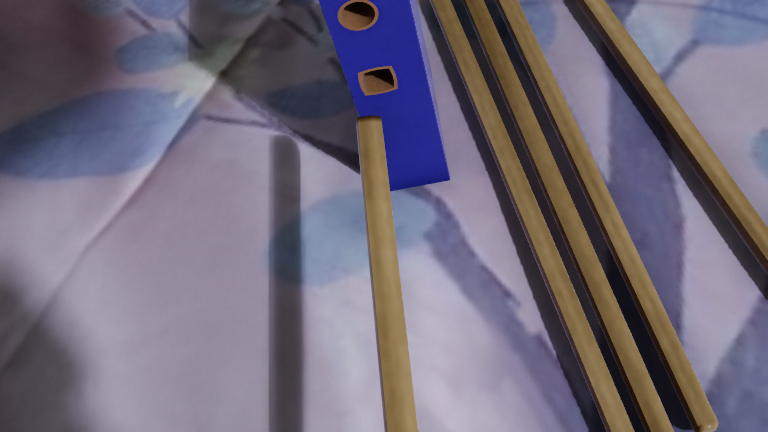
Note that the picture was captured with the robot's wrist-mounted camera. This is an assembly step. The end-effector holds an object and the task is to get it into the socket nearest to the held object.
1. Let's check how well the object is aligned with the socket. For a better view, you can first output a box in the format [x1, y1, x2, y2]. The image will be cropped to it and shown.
[280, 50, 460, 230]
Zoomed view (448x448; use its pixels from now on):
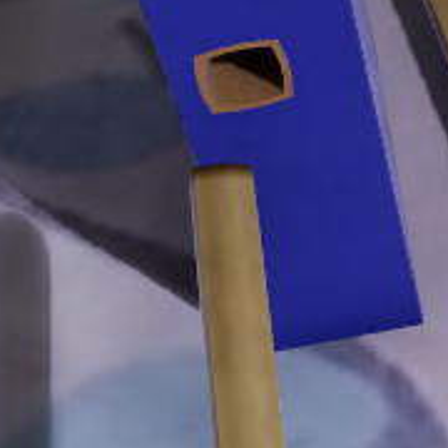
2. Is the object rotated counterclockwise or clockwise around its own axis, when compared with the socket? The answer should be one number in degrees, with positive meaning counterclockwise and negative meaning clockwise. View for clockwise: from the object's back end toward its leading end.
-13
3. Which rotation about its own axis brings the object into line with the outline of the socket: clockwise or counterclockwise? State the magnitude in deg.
Counterclockwise, 13°
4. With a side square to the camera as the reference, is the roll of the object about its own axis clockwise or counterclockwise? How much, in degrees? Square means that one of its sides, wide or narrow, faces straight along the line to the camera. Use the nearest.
Clockwise, 5°
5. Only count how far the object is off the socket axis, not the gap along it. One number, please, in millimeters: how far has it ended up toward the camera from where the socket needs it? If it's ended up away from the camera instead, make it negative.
-3.6 mm
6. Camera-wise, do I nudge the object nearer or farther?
nearer
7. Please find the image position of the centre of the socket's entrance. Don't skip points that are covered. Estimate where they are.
(243, 77)
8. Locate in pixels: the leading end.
(221, 179)
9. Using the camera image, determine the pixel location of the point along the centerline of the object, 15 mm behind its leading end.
(234, 307)
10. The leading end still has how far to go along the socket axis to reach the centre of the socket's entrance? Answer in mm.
8.9 mm
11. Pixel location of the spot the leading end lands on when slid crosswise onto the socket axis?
(252, 149)
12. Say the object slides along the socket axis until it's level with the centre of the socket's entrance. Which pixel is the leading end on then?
(213, 107)
